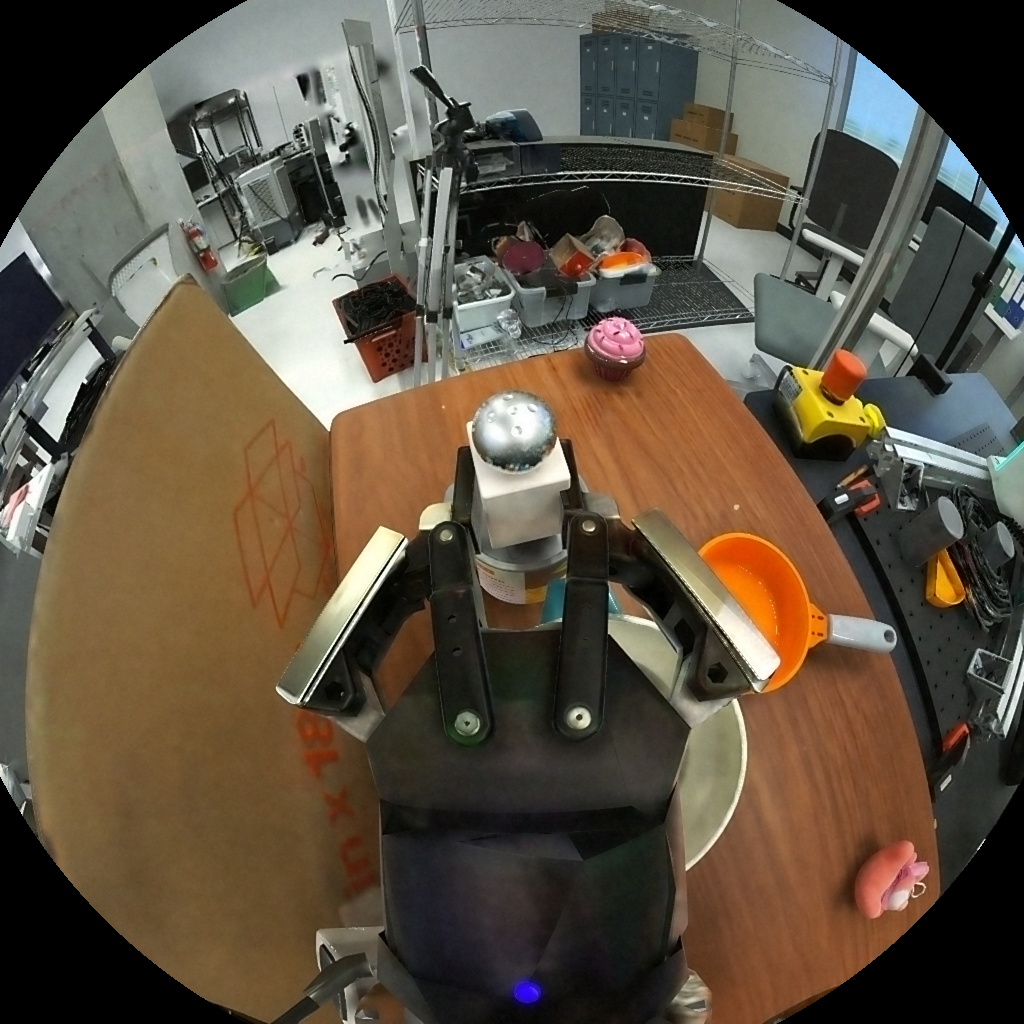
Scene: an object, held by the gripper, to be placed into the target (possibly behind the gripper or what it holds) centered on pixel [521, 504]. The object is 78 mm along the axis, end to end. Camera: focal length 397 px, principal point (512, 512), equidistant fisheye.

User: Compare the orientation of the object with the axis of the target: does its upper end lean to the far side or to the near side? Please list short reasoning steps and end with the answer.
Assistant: If it were straight, the object would be seen about 30° from end-on
It's seen about 19° from end-on
Its upper end leans 30 - 19 = 11° to the near side, so its leading end points to the far side
Answer: near side

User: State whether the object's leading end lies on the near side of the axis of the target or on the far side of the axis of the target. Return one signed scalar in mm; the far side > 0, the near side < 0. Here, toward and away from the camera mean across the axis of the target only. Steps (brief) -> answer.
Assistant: Leading end at (521, 505), target at (521, 504)
Gap along the axis ≈ 4.2 mm
Pushed straight in, it lands at (522, 509)
Its miss has a component of 4.9 px to the near side
Scale that way ≈ 1.86 px/mm
Offset = 4.9 / 1.86 = 2.6 mm
Answer: -2.6

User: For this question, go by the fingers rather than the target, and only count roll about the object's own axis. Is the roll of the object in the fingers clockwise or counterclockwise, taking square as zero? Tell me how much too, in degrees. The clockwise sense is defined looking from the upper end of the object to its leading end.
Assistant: counterclockwise, 10 deg
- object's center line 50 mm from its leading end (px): (516, 456)
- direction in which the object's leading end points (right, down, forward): [0.06, 0.31, 0.95]
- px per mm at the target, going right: 2.1
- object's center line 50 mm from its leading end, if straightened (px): (516, 433)
